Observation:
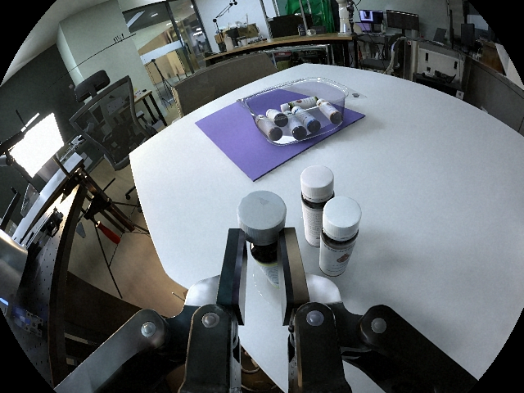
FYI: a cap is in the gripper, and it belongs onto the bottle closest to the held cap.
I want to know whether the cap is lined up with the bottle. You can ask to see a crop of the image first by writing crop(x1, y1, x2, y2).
crop(220, 180, 320, 280)
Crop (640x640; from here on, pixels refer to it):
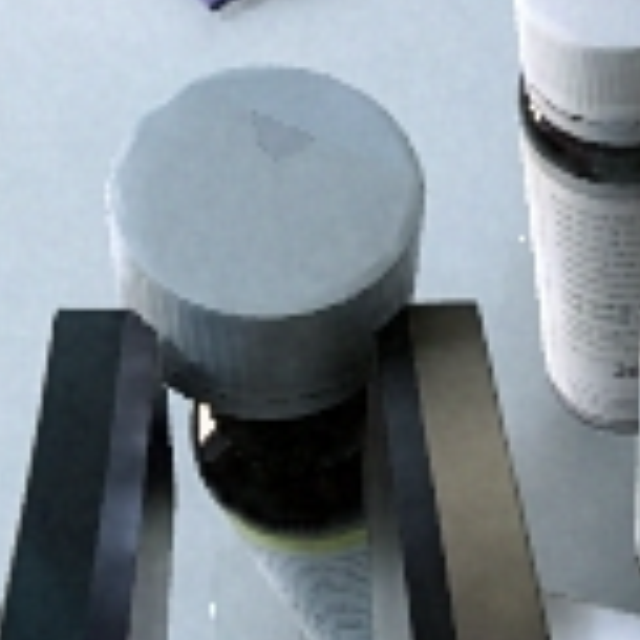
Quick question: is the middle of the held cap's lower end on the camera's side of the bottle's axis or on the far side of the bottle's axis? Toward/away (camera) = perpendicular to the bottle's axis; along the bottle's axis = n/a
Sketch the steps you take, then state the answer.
Lower end at [266, 290], bottle at [289, 366]
Gap along the axis ≈ 16.5 mm
Pushed straight on, it lands at [311, 395]
Its miss has a component of 35.9 px towards the camera
Scale that way ≈ 9.88 px/mm
Offset = 35.9 / 9.88 = 3.6 mm
Final answer: Camera's side
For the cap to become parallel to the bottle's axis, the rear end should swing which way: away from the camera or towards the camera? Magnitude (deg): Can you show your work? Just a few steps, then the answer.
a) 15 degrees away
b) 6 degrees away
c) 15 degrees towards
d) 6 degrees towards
Lower end at [266, 290]
10 mm back along its center line: [266, 213]
If it were straight, that would be at [232, 211]
The difference has a component of 12.6 px towards the camera
At about 11.33 px/mm, that's 12.6 / 11.33 = 1.1 mm
Its rear end leans asin(1.1 / 10) = 6° that way, so its lower end points away from the camera
Final answer: b
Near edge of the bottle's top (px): [322, 441]
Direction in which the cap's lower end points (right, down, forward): [0.00, 0.65, 0.76]
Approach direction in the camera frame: [0.23, 0.65, 0.72]
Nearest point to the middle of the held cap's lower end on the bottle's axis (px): [242, 259]
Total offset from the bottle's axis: 3.7 mm
